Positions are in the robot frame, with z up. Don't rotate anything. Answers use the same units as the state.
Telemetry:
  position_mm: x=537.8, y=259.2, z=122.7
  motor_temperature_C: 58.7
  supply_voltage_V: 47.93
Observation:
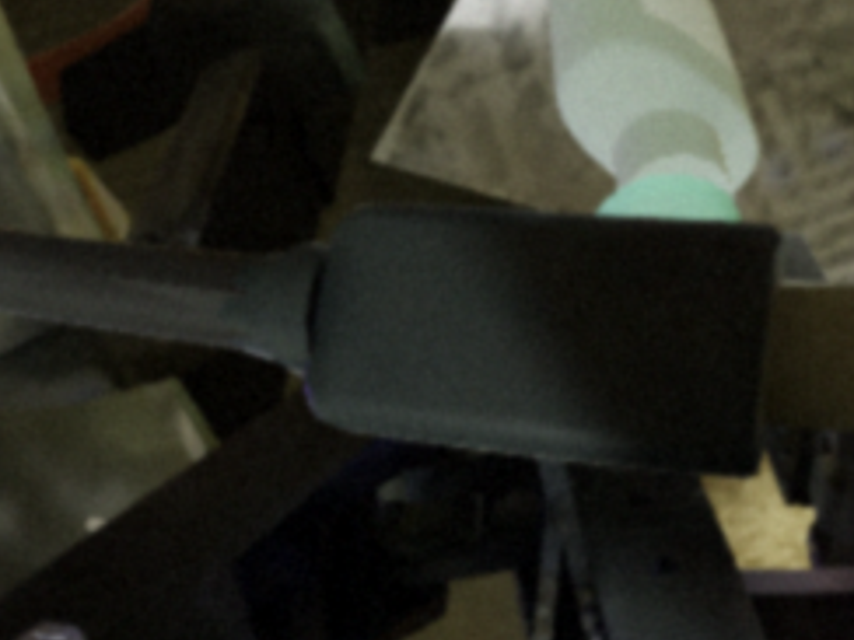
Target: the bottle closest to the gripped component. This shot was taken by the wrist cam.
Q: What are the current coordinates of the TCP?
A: x=537.8, y=259.2, z=122.7
